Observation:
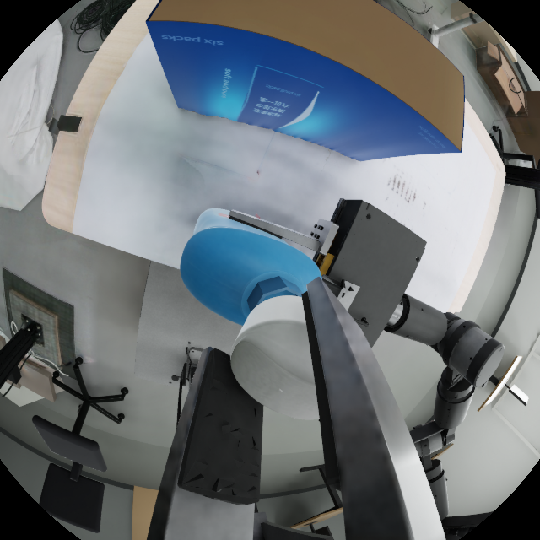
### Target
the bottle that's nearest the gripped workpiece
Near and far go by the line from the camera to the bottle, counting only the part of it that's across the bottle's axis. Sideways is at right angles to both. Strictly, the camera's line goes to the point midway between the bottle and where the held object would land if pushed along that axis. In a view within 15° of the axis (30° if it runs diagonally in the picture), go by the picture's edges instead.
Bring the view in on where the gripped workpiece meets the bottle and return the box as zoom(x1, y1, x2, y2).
zoom(200, 240, 380, 420)
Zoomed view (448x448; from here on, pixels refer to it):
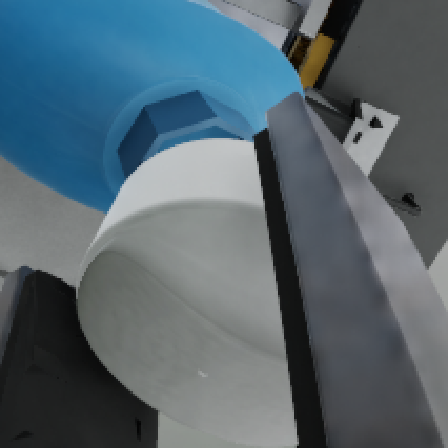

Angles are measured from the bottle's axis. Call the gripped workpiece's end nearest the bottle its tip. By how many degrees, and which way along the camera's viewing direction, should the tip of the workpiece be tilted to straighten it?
10° toward the camera

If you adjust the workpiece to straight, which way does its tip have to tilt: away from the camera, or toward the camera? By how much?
Toward the camera, 10 degrees

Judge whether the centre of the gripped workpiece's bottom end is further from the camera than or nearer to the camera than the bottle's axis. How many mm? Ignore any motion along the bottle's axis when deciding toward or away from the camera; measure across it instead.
nearer, 5.8 mm

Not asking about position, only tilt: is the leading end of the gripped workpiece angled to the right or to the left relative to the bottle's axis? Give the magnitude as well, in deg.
right, 19 degrees
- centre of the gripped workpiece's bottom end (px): (222, 241)
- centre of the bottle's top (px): (201, 186)
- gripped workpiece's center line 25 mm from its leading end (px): (202, 379)
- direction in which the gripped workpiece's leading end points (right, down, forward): [0.15, -0.32, 0.93]
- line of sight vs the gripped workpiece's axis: 36 degrees
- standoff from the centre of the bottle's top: 22.3 mm
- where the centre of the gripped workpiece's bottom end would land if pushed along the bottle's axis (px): (183, 164)
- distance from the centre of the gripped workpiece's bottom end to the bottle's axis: 5.9 mm
